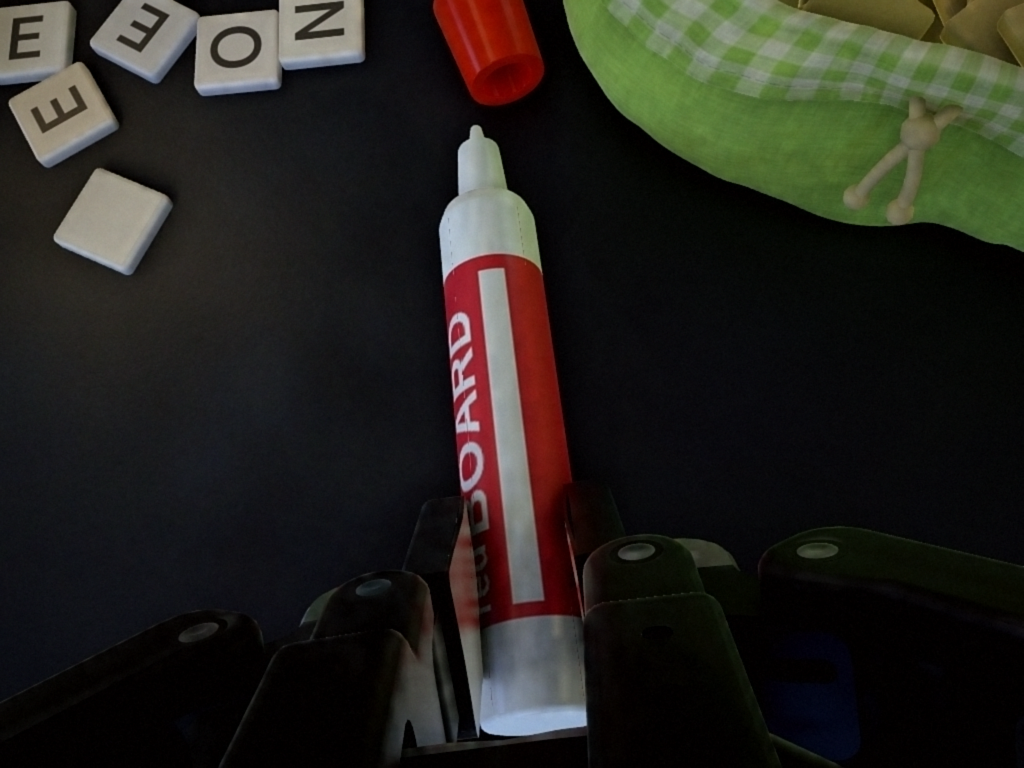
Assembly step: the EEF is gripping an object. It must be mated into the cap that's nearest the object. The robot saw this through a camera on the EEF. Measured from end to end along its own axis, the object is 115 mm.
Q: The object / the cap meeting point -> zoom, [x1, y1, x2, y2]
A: [310, 10, 580, 280]
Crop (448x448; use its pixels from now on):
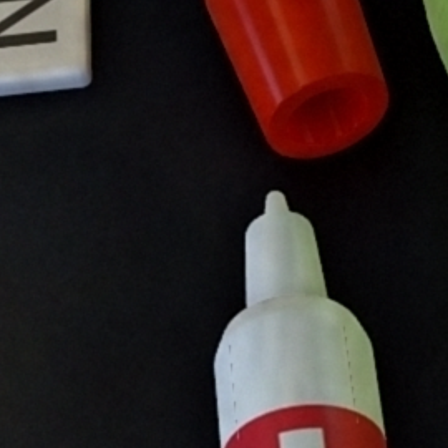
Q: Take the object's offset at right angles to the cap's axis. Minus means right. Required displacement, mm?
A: -9.4 mm
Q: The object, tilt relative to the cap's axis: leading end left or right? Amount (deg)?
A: Right, 10°
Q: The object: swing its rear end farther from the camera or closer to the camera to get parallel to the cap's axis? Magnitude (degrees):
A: Farther, 13°
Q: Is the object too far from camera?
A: No
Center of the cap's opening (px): (327, 117)
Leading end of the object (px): (275, 195)
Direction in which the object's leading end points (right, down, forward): [-0.10, -0.87, 0.49]
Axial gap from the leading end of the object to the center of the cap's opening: 9.7 mm
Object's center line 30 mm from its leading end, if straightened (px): (354, 410)
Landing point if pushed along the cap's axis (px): (250, 130)
